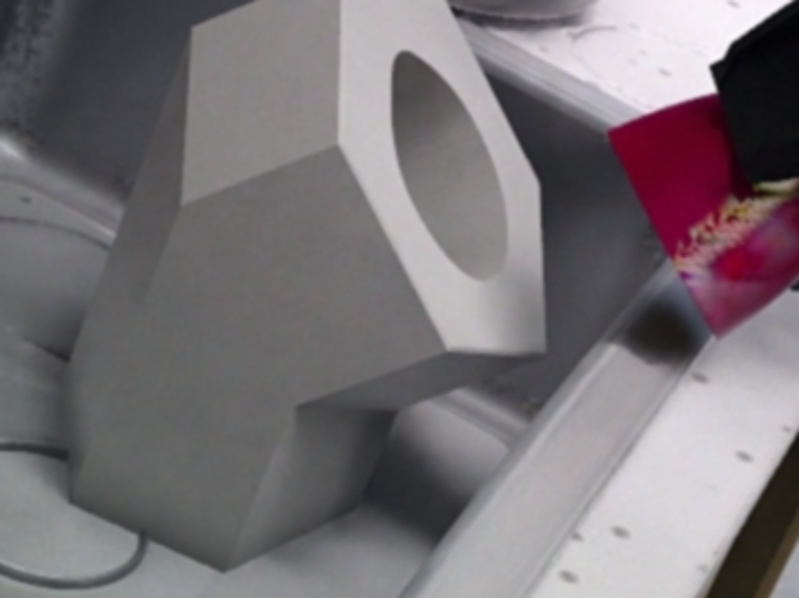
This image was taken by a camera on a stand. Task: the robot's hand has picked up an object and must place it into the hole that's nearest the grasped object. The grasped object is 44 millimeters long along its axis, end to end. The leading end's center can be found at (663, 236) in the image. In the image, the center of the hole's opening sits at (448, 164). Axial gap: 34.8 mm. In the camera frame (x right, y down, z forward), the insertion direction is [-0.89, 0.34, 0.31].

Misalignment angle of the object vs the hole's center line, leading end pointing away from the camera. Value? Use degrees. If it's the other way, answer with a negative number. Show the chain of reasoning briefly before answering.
If it were straight, the object would be seen about 71° from end-on
It's seen about 88° from end-on
Its rear end leans 88 - 71 = 17° further from the camera, so its leading end points nearer to the camera
Final answer: -17
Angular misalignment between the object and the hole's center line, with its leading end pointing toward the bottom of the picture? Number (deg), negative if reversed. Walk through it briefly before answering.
Leading end at (663, 236)
20 mm back along its center line: (761, 184)
If it were straight, that would be at (762, 199)
The difference has a component of 14.7 px toward the top of the picture
At about 5.59 px/mm, that's 14.7 / 5.59 = 2.6 mm
Its rear end leans asin(2.6 / 20) = 7° that way, so its leading end points toward the bottom of the picture
Final answer: 7
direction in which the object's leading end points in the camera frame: [-0.88, 0.47, 0.00]
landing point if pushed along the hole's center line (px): (494, 298)
